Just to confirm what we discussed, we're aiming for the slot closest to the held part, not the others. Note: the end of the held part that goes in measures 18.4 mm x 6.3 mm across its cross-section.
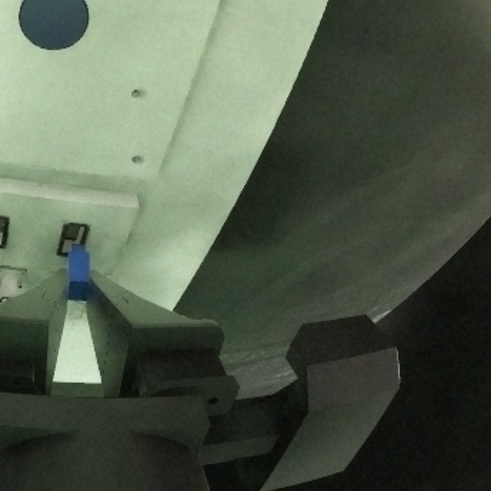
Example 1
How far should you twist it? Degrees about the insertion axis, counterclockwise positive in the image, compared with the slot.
-5
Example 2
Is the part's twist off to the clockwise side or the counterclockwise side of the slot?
counterclockwise
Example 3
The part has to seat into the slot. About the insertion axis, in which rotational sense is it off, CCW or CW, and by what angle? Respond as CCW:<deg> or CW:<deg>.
CCW:5
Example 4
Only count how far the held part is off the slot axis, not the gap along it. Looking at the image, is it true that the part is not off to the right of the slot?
No
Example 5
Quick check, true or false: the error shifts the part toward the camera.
False
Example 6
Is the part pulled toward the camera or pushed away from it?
pushed
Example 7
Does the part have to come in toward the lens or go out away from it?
in
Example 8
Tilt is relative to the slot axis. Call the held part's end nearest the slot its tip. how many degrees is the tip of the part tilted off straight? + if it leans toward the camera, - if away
-23°
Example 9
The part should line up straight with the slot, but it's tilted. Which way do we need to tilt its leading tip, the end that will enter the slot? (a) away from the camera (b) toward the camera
b
